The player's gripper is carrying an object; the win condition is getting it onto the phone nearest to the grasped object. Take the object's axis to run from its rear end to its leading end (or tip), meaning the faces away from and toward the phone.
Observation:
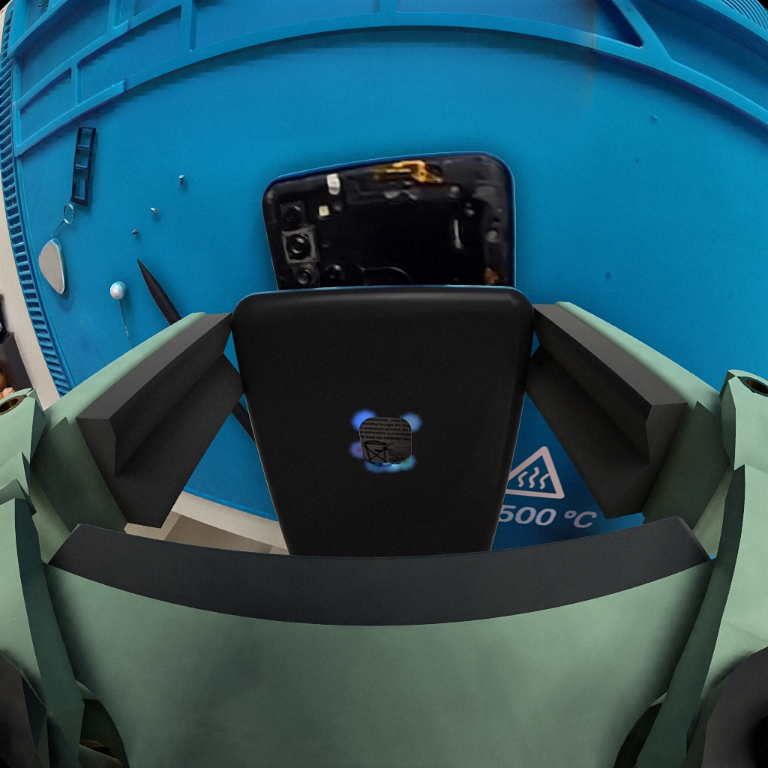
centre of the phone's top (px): (399, 408)
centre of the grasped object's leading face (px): (389, 533)
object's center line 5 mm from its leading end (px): (389, 544)
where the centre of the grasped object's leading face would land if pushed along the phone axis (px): (406, 466)

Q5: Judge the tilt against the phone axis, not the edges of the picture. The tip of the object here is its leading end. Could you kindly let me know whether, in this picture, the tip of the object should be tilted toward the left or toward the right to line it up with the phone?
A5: The tip should be tilted toward the right.

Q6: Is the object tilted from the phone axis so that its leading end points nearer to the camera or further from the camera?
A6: further

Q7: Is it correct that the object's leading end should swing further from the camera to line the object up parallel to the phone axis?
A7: no

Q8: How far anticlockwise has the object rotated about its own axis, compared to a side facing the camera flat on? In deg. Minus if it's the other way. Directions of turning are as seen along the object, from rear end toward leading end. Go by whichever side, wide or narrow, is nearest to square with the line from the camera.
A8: 1

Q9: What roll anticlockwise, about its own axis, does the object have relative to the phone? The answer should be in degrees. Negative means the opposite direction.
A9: -4

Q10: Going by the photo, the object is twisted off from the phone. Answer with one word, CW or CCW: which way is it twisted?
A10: CW

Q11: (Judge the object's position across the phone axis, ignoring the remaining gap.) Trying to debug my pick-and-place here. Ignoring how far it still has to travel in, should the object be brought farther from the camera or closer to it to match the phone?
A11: Closer

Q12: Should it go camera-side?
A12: Yes.
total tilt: 13°
